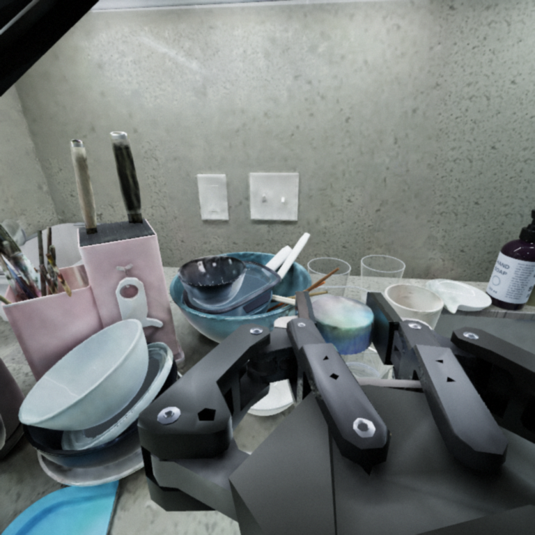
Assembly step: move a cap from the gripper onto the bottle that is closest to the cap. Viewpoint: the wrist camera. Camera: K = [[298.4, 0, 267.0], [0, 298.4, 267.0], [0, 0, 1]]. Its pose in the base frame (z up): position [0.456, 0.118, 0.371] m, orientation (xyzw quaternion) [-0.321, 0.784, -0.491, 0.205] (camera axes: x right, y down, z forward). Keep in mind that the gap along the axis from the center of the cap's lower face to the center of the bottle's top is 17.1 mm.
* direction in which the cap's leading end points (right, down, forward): [0.00, 0.92, 0.38]
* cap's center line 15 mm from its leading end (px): [341, 310]

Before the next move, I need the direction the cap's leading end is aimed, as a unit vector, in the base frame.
[-0.03, 0.04, -1.00]
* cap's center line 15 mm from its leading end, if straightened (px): [341, 311]
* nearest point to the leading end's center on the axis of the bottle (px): [366, 336]

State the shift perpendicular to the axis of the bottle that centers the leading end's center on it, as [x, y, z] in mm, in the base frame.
[-11.3, -9.4, 0.0]

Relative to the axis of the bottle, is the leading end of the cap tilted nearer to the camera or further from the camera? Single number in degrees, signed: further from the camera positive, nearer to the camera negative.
-3

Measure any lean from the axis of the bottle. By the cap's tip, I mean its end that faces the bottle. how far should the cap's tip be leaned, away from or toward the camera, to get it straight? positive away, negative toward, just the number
+3°
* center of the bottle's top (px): [362, 360]
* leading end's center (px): [338, 334]
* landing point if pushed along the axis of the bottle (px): [335, 359]
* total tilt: 3°
